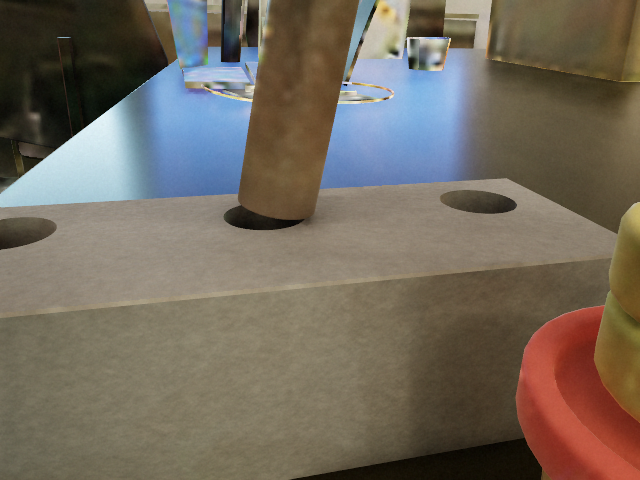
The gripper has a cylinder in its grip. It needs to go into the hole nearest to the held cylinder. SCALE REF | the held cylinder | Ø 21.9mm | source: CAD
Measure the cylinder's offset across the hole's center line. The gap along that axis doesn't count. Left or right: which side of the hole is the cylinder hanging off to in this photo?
right
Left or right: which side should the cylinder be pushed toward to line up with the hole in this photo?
left
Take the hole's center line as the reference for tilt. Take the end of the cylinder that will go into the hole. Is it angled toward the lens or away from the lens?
Away from the lens
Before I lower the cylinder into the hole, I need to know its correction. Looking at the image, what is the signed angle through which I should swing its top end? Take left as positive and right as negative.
10°
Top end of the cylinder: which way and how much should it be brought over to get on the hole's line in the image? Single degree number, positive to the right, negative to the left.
-10°
